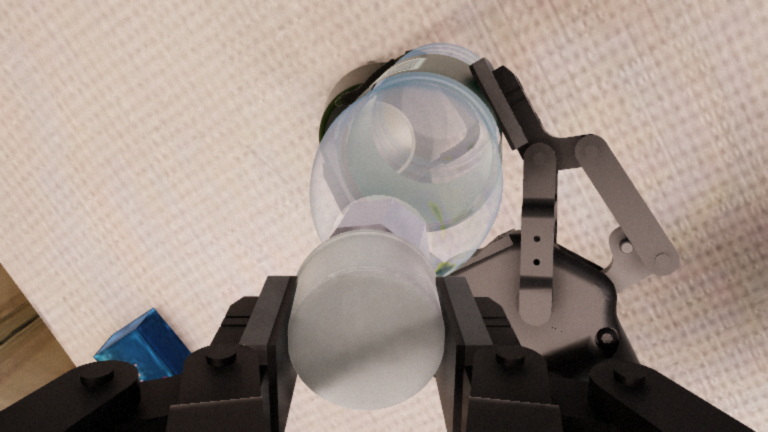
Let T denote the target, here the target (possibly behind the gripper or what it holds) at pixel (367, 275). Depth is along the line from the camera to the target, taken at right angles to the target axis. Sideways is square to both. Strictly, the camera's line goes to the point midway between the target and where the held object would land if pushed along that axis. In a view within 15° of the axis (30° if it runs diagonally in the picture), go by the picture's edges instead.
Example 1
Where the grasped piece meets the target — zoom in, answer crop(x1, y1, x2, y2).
crop(290, 160, 560, 430)
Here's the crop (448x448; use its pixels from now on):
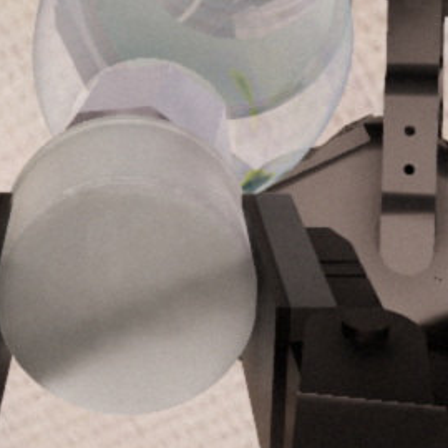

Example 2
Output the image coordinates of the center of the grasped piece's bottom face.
[127, 230]

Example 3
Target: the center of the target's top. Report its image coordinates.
[128, 192]

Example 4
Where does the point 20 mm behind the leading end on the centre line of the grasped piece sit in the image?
[126, 298]

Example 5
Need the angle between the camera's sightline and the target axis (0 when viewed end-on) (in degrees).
28°

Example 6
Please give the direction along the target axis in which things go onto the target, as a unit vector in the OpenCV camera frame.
[0.16, -0.35, 0.92]

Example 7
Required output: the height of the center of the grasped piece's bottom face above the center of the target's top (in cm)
0.48 cm

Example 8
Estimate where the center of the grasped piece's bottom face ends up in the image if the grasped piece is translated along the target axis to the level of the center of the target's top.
[133, 215]

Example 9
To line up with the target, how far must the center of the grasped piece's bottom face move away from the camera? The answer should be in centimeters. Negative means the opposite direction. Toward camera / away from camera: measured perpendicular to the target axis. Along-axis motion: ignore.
-0.31

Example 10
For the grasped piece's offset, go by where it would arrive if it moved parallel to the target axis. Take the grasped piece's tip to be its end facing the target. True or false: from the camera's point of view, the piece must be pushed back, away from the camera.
False

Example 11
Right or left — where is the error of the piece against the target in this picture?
Right

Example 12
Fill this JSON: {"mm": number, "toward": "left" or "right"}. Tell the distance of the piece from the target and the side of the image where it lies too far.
{"mm": 1.8, "toward": "right"}

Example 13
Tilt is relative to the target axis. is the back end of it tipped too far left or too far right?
right

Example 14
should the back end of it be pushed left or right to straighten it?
left

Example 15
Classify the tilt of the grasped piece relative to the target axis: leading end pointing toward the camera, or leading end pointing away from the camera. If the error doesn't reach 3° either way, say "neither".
Away

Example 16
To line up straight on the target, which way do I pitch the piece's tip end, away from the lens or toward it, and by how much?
Toward the lens, 7°
